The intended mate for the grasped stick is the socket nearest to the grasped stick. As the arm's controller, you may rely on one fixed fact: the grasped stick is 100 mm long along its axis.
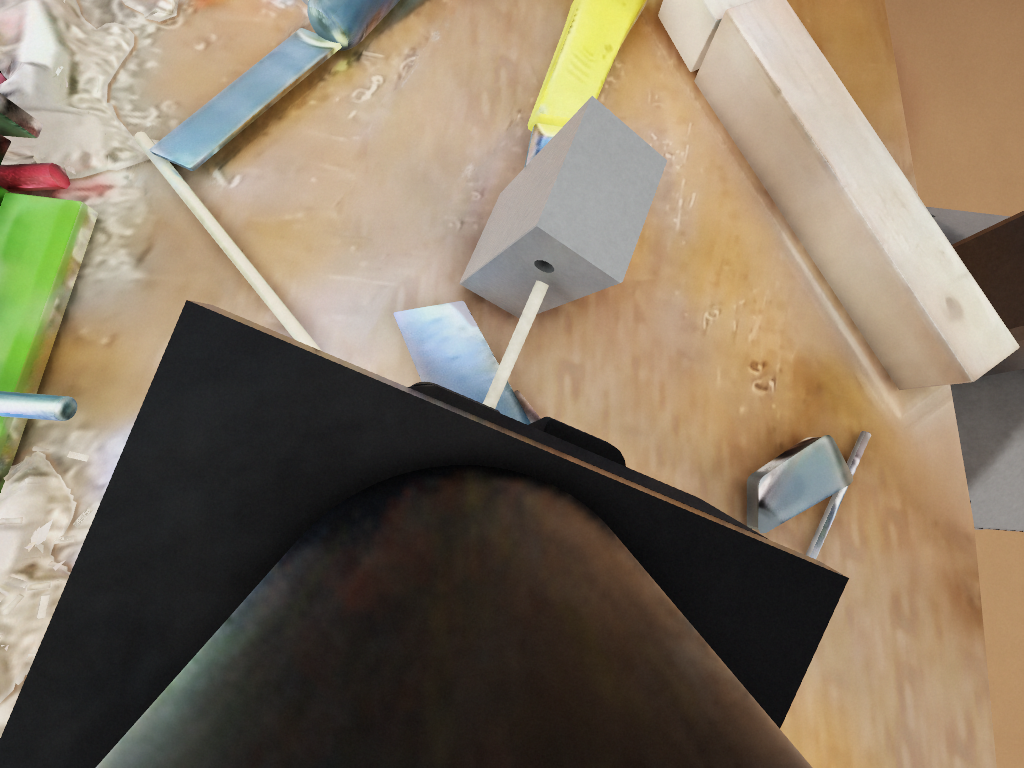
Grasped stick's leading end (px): [542, 283]
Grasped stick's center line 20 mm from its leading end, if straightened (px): [521, 333]
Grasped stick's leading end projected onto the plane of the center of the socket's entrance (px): [545, 277]
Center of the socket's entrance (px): [544, 266]
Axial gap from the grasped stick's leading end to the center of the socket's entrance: 2.5 mm
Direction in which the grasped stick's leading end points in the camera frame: [0.40, -0.91, -0.09]
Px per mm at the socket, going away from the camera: 1.4
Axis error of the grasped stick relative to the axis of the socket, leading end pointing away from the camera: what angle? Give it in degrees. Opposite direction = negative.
-17
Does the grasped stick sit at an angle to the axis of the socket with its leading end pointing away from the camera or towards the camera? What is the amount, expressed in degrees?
17° towards
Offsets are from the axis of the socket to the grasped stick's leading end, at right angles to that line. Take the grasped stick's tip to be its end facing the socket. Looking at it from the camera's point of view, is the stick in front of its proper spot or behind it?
behind
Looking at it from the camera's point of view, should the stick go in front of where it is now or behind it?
front
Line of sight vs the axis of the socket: 63°
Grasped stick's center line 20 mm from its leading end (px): [519, 336]
